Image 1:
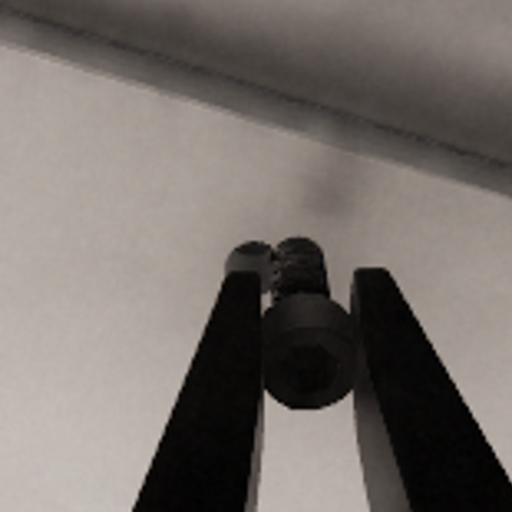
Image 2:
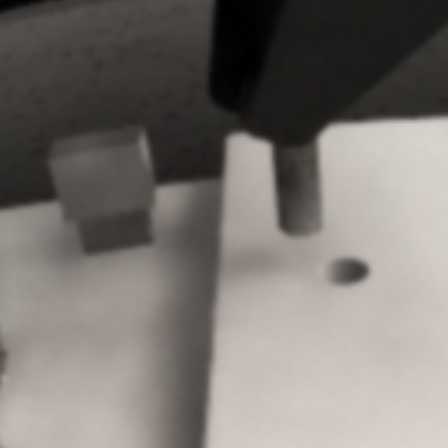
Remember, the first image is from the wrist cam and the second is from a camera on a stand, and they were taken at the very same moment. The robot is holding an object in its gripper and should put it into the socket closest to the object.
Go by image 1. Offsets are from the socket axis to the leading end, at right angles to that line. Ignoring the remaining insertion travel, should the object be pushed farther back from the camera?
Yes.

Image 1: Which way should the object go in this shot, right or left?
It should go left.

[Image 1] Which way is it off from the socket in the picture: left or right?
Right

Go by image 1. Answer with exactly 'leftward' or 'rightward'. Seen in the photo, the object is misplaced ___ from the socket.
rightward

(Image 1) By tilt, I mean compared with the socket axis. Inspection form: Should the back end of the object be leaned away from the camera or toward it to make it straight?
The back end should be leaned 2° toward the camera.

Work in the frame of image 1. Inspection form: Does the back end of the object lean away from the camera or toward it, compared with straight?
The back end leans 2° away from the camera.

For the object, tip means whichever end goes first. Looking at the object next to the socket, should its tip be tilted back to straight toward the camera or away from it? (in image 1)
Its tip should be tilted back away from the camera.
